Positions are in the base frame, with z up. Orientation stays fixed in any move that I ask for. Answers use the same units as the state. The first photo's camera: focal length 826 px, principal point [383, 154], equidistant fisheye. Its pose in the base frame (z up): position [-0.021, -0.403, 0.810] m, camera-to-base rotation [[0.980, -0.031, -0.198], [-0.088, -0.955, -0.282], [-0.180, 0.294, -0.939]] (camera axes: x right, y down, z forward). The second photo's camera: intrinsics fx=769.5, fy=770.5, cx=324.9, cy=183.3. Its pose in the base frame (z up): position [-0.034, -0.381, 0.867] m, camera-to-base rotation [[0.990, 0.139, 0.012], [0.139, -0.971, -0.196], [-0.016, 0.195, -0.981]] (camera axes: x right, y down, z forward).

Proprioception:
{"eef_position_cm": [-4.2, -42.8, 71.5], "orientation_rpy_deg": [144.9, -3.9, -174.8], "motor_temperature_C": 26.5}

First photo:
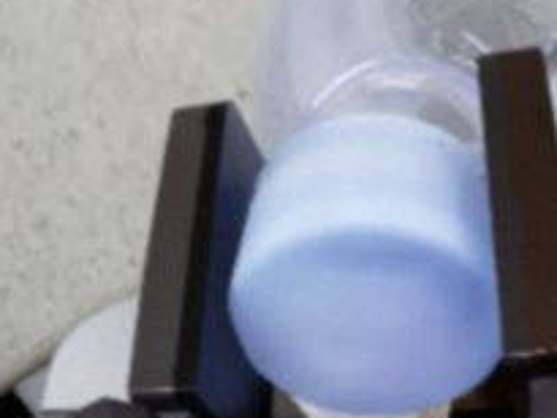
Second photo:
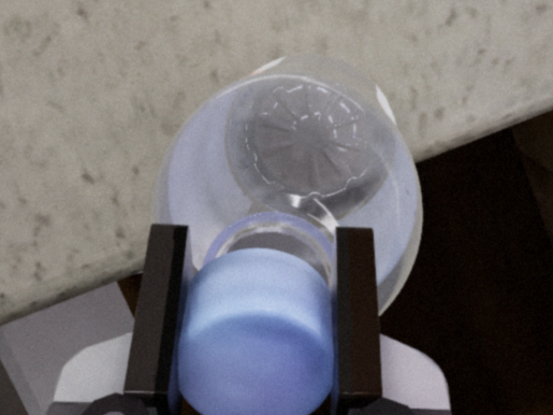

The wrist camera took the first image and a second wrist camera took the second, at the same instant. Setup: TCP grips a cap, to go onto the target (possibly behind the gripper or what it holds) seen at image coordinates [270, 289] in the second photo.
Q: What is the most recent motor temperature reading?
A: 26.5 C
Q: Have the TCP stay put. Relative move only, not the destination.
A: [0.0, 0.0, 0.0]
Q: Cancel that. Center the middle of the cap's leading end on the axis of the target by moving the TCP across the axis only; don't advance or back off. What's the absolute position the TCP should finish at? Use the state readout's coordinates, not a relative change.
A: [-4.1, -42.5, 71.5]
